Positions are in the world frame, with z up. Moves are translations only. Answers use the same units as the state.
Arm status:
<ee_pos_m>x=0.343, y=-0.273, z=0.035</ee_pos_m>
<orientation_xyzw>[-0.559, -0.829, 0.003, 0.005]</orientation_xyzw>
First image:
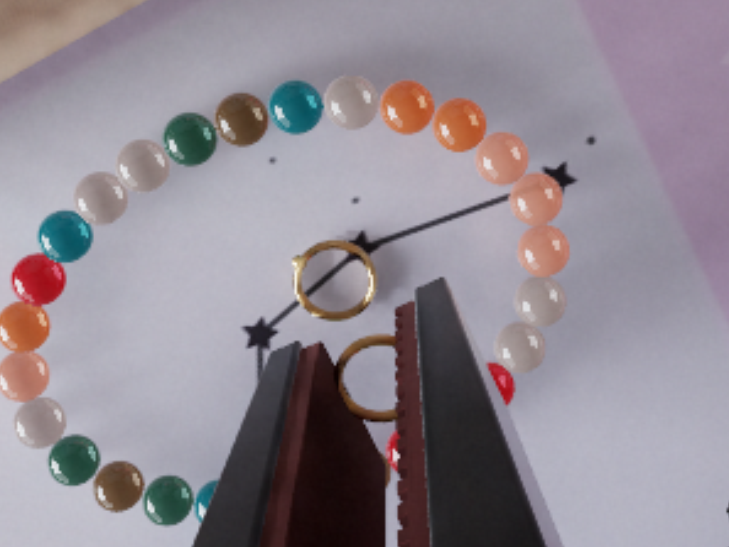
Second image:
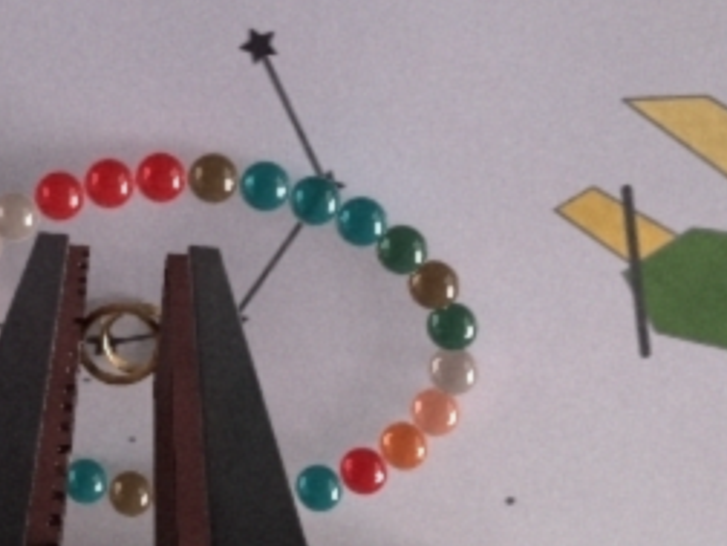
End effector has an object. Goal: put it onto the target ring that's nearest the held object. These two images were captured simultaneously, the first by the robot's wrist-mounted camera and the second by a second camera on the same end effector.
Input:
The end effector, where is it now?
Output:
x=0.343, y=-0.273, z=0.035
